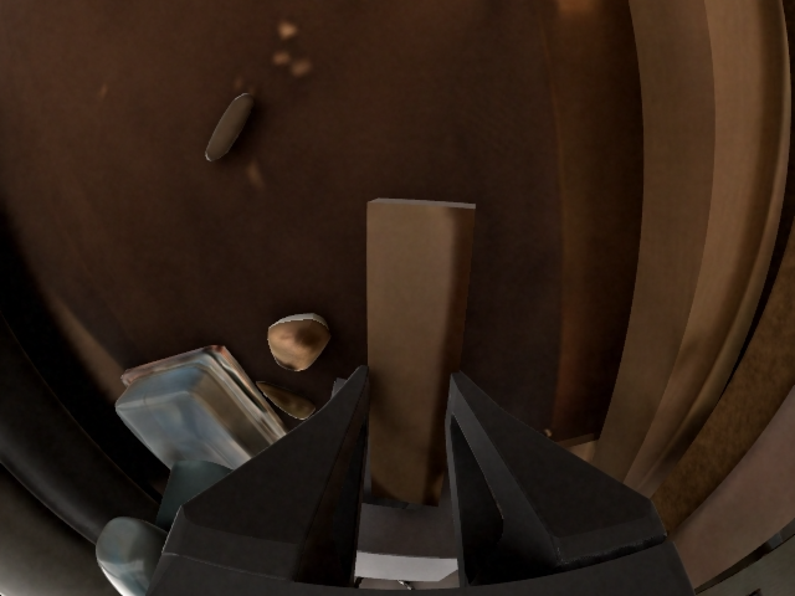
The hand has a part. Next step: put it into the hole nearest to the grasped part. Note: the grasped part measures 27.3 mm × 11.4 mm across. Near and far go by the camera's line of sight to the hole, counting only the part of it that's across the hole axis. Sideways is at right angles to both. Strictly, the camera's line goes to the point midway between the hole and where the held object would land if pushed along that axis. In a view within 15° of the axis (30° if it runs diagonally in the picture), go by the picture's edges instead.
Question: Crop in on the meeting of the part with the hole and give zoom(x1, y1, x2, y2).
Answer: zoom(310, 236, 670, 596)
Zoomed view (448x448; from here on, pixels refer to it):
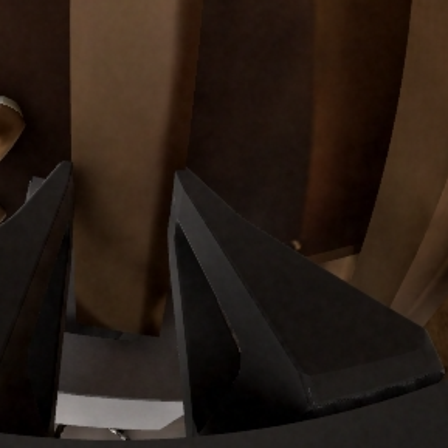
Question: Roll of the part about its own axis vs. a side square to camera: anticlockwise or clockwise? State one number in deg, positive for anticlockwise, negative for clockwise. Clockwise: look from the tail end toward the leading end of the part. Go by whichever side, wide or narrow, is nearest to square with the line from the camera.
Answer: -8
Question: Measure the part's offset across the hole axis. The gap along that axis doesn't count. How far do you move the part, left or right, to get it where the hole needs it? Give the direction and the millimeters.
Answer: 5.2 mm left
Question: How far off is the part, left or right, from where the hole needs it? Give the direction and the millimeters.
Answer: 5.2 mm right
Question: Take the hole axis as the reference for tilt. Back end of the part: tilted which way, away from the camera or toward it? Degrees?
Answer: Away from the camera, 2°
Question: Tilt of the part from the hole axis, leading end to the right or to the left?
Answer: Right
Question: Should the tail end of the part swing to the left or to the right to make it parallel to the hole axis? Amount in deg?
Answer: 17° right
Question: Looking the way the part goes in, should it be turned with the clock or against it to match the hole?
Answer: Against it
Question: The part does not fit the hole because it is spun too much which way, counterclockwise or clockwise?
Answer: clockwise
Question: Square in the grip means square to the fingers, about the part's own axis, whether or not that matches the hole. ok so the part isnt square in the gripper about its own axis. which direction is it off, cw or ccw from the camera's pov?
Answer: cw
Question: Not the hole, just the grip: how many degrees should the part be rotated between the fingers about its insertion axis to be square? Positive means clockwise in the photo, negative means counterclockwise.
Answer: -12°
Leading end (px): [120, 317]
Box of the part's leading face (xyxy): [76, 298, 163, 337]
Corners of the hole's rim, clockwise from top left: [60, 300], [138, 311], [140, 341], [57, 331]
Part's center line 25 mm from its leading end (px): [124, 267]
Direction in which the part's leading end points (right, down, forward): [-0.02, 0.93, 0.37]
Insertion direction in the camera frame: [-0.27, 0.82, 0.50]
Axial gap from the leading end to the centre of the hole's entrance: 6.1 mm
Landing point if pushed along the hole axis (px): [115, 325]
